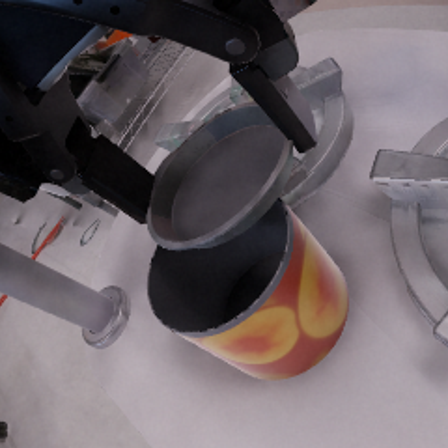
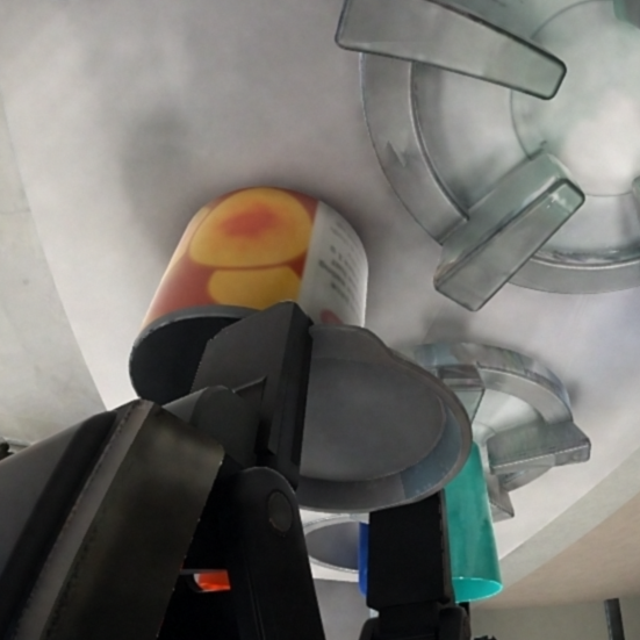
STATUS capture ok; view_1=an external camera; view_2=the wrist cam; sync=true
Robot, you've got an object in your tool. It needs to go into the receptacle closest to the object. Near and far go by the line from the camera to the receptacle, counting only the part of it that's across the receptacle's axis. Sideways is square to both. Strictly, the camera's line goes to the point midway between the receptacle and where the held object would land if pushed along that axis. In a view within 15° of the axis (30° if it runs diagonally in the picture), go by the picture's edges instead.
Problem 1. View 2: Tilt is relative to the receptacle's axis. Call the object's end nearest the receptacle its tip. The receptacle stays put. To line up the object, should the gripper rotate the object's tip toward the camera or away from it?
Rotate the tip 5° toward the camera.
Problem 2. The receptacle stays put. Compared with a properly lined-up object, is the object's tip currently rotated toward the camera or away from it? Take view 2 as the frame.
The tip is rotated 5° away from the camera.
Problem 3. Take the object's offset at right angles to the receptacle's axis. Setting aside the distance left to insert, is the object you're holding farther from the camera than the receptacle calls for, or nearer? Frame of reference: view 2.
Nearer
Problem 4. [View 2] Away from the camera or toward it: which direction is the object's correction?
Away from the camera.
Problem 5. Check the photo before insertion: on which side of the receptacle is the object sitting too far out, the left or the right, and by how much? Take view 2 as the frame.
The right, 25 mm
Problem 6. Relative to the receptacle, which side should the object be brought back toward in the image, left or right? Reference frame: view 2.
Left
